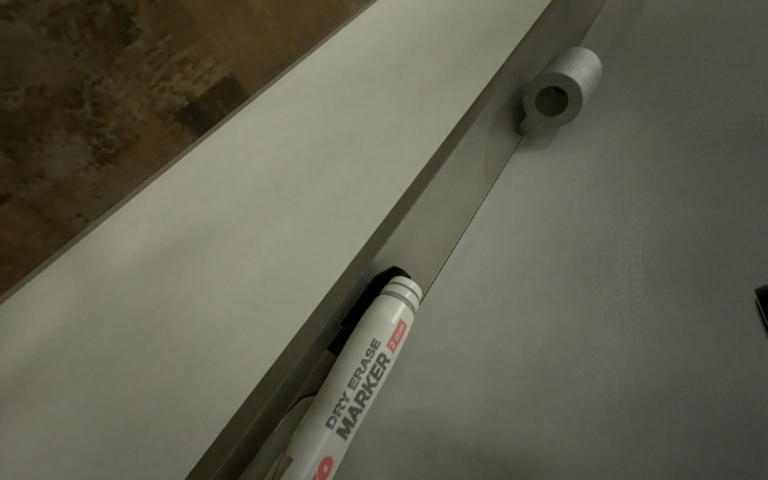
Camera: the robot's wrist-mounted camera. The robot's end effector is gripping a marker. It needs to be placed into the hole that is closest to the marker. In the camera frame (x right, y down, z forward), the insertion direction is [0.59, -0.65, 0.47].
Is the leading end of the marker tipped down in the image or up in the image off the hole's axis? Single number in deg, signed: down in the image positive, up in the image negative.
5

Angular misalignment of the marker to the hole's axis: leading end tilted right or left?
Left
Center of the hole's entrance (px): (551, 101)
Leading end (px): (406, 287)
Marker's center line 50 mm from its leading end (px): (333, 417)
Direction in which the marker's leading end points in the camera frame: [0.46, -0.66, 0.60]
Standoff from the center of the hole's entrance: 156.3 mm
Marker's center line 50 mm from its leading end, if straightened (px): (314, 405)
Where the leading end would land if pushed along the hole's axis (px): (551, 101)
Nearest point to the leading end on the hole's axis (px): (406, 287)
